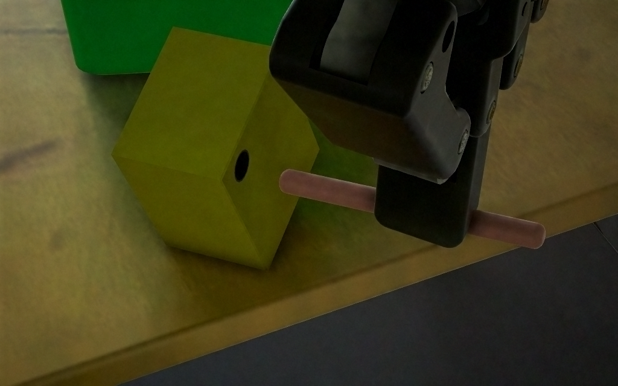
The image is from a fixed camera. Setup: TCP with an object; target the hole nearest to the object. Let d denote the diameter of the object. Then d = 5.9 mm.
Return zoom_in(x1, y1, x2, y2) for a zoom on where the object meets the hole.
zoom_in(180, 40, 400, 260)
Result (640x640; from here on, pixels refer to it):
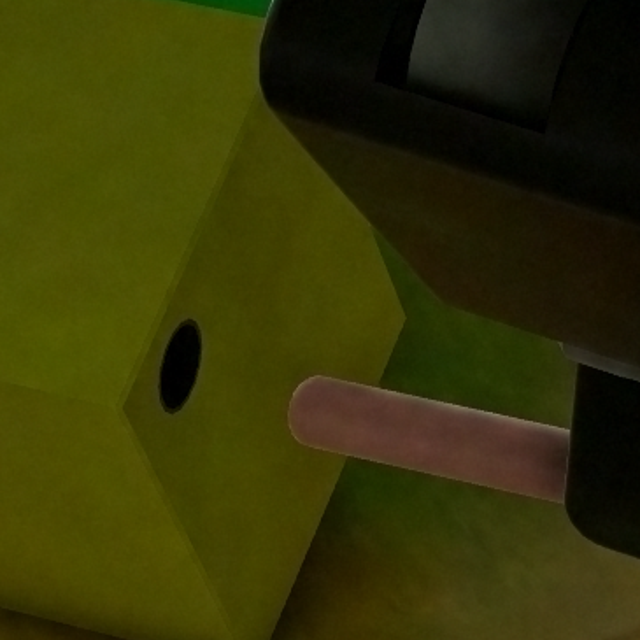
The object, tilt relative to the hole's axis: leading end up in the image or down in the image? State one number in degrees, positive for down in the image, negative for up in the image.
+1
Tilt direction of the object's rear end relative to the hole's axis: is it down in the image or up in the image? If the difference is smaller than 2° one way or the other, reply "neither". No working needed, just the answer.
neither
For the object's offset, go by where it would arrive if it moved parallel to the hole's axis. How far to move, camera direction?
2 mm away from the camera.
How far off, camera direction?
2 mm too close to the camera.
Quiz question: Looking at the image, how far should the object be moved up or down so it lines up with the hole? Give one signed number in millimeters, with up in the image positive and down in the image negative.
+1 mm
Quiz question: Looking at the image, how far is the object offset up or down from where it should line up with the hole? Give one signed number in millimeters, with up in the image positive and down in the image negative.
-1 mm
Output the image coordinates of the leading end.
[295, 406]
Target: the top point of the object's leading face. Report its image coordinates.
[303, 372]
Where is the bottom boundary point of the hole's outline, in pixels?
[170, 409]
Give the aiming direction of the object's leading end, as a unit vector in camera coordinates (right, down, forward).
[-0.91, -0.20, 0.37]
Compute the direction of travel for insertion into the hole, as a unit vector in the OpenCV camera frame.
[-0.91, -0.21, 0.35]
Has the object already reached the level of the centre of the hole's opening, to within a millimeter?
No
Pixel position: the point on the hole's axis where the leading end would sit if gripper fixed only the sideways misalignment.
[305, 395]
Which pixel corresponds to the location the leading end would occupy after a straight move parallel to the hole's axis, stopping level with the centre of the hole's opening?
[169, 377]
